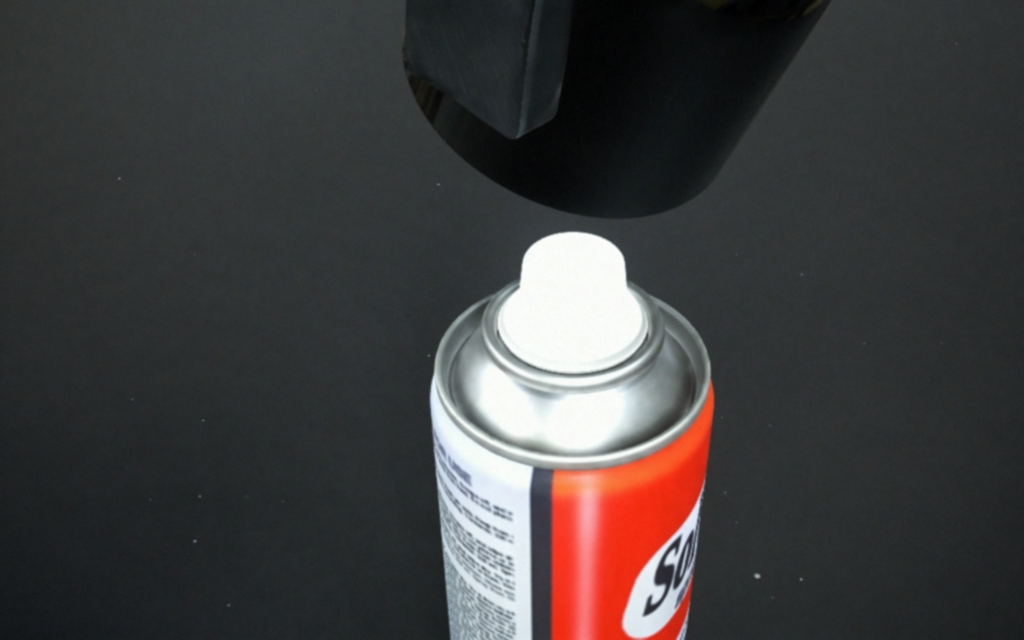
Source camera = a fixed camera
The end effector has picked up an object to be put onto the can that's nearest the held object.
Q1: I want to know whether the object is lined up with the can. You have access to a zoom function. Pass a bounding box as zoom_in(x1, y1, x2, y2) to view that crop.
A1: zoom_in(410, 0, 950, 540)
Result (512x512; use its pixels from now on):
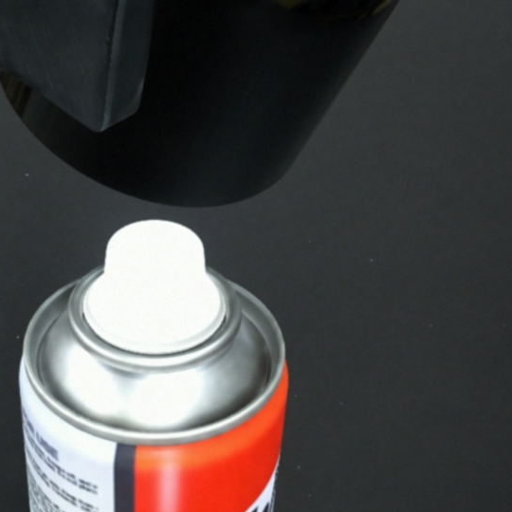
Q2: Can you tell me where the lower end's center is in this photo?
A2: (153, 75)
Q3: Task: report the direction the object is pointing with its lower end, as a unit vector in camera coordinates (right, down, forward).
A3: [-0.30, 0.53, 0.80]
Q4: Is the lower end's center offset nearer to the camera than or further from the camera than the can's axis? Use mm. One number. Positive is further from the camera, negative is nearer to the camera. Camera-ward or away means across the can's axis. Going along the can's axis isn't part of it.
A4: 0
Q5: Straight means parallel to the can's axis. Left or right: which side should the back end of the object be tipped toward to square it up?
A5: Left
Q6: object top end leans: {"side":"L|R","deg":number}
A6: {"side":"R","deg":19}
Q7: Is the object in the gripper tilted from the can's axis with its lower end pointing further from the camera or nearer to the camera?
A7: further
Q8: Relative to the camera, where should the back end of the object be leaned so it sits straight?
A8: Away from the camera
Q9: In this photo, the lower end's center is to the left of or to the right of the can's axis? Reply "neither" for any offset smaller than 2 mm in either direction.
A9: neither
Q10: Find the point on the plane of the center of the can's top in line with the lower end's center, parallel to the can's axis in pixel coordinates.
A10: (150, 244)
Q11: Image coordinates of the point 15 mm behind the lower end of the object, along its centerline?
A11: (186, 6)
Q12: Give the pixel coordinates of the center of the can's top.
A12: (155, 245)
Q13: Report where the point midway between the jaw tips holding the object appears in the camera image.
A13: (189, 40)
